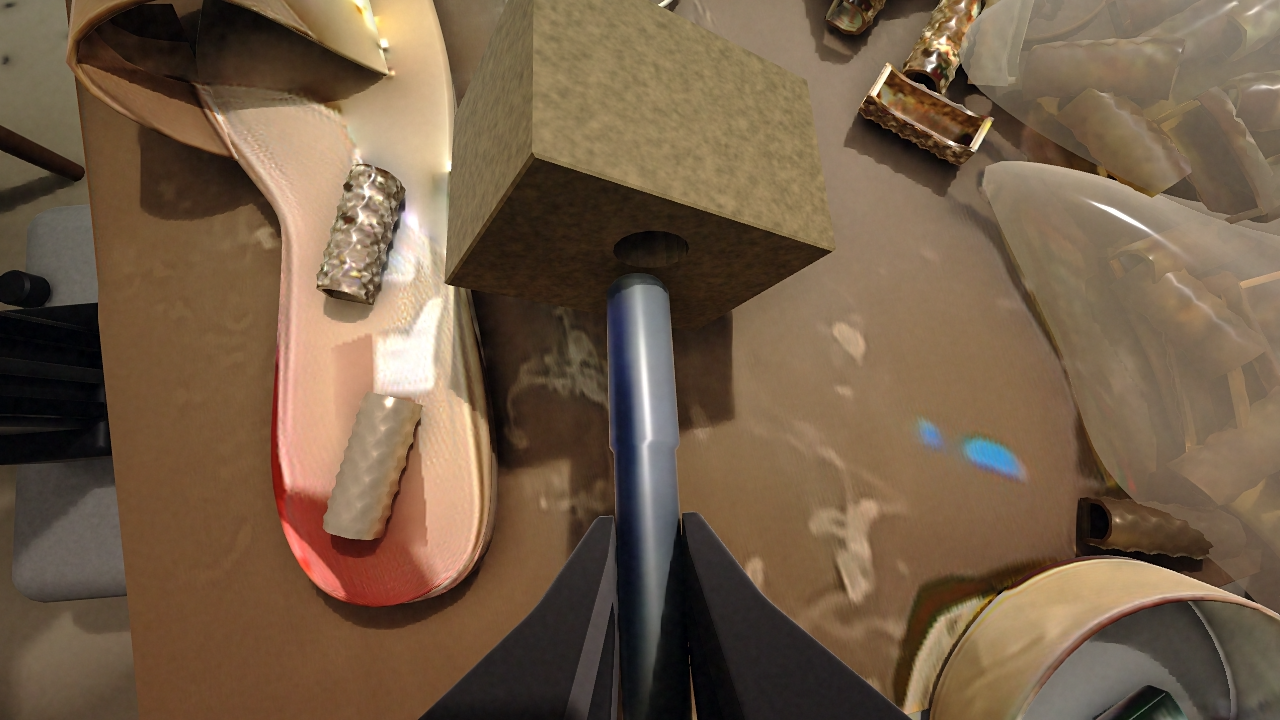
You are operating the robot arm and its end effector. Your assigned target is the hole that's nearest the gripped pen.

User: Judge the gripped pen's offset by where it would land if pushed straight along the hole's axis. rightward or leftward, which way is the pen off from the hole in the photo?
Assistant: leftward

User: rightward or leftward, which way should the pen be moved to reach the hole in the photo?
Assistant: rightward

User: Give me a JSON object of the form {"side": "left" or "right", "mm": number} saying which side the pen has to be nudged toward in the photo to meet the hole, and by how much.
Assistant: {"side": "right", "mm": 3}

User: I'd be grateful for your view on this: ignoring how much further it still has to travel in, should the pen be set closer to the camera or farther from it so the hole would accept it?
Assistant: closer

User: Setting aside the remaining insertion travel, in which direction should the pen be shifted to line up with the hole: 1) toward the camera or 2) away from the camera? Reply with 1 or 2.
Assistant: 1
